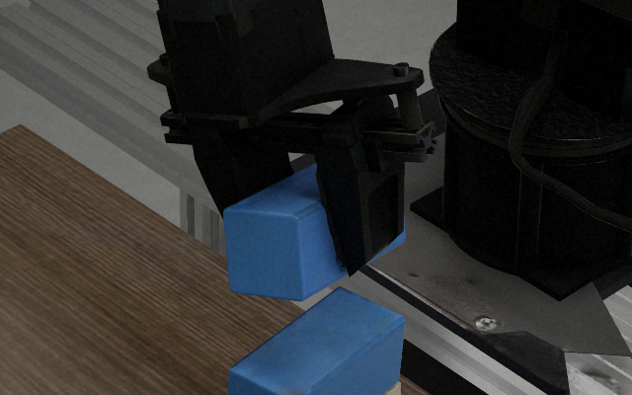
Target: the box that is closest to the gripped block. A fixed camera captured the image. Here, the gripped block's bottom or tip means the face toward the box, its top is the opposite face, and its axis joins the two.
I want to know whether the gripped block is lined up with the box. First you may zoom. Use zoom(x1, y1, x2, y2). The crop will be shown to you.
zoom(170, 65, 500, 395)
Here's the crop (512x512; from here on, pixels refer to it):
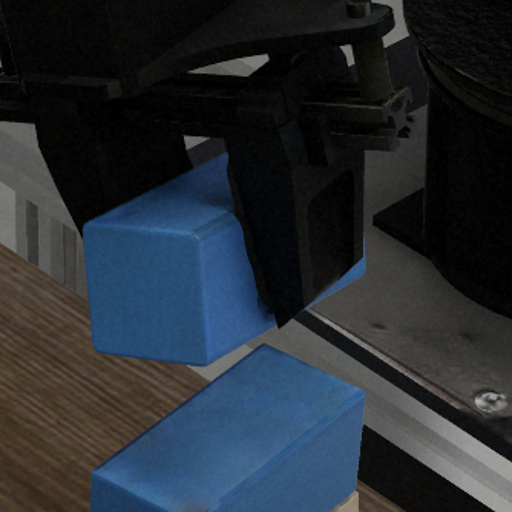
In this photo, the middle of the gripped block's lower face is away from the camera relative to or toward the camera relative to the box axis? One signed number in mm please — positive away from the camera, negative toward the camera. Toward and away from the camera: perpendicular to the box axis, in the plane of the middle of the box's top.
-0.2
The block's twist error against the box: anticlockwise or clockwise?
The twist error is anticlockwise.
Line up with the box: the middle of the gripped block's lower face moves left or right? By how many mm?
Right, 0.3 mm
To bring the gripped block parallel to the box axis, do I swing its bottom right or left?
Left
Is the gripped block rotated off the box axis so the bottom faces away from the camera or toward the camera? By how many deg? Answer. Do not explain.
Toward, 19°
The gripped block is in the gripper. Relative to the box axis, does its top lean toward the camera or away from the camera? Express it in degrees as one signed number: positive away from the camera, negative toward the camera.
19
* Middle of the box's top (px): [231, 428]
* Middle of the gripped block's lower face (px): [232, 315]
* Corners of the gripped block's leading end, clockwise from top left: [92, 354], [255, 264], [367, 277], [208, 370]
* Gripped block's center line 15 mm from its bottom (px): [225, 247]
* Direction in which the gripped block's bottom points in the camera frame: [0.11, 0.95, 0.29]
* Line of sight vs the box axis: 51°
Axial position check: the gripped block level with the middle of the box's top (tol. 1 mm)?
No
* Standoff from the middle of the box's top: 31.2 mm
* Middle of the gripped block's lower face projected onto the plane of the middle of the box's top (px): [229, 429]
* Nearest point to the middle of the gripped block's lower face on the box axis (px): [234, 314]
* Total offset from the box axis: 0.3 mm
